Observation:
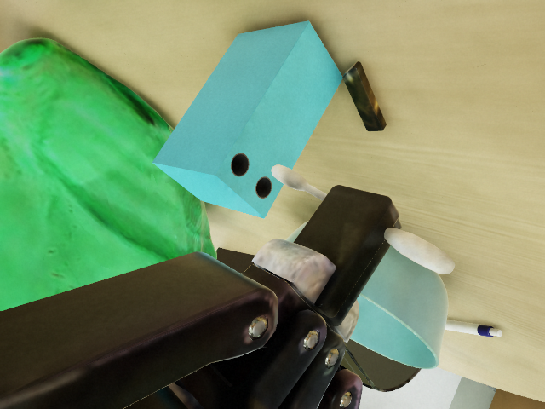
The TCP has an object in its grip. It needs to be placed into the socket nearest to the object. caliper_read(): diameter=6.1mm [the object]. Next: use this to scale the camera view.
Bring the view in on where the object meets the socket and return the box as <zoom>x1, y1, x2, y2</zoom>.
<zoom>170, 40, 360, 230</zoom>
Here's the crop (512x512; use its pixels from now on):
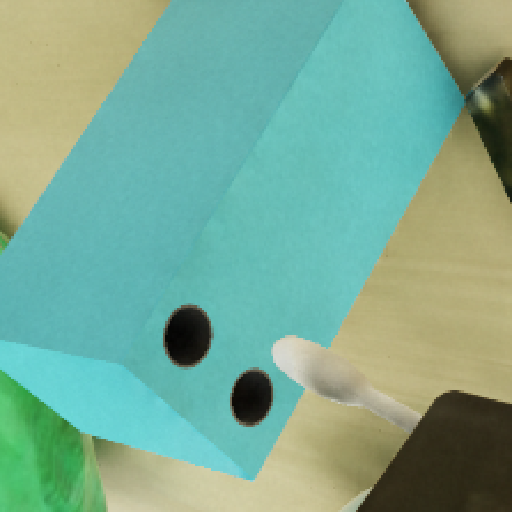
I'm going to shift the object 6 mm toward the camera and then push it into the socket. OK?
Not yet. That move goes the wrong way. Swing the object's back end 12° up in the image and 9° away from the camera, pivoting on its leading end. Shift the object 6 mm away from the camera. Then guide it straight in.
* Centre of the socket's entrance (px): (188, 336)
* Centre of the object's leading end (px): (279, 347)
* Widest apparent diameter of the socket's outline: 58 px
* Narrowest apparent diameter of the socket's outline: 45 px
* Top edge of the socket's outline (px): (192, 307)
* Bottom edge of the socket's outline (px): (183, 365)
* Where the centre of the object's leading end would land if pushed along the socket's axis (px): (160, 328)
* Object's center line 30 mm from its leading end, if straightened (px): (443, 373)
